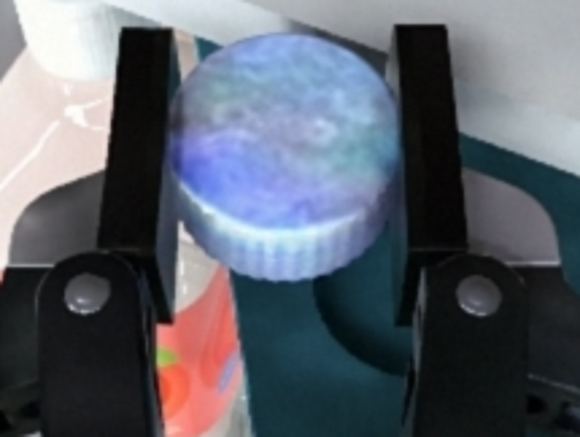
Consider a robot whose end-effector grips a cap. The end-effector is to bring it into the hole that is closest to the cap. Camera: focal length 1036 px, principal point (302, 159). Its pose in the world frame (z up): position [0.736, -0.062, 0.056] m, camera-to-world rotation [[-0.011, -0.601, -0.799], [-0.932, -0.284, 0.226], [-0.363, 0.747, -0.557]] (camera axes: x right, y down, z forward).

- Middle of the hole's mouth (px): (418, 280)
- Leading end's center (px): (284, 178)
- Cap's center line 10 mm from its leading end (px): (284, 143)
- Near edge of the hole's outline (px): (417, 378)
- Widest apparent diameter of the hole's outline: 213 px
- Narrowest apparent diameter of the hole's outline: 183 px
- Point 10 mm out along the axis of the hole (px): (423, 247)
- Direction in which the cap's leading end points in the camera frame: [-0.01, 0.50, 0.87]
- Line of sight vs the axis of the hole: 31°
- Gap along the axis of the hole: 23.9 mm
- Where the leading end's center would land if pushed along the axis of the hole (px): (287, 263)
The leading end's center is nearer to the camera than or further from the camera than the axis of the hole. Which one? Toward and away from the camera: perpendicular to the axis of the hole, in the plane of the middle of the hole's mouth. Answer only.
Further
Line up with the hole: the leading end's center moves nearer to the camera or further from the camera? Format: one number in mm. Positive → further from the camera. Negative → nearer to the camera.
-1.6
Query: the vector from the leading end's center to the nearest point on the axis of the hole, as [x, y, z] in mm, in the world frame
[0.0, -20.9, -4.6]
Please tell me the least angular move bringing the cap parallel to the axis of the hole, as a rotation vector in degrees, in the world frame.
[0, 6, 4]
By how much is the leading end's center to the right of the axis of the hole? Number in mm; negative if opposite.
-21.4
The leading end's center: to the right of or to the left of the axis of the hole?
Left
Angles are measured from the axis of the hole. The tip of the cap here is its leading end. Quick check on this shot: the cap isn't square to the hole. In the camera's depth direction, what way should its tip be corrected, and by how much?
Toward the camera, 7°
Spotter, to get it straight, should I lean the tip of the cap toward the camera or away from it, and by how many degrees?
Toward the camera, 7°
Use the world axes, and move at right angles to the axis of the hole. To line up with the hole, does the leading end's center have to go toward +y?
No
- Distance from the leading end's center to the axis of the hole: 21.4 mm
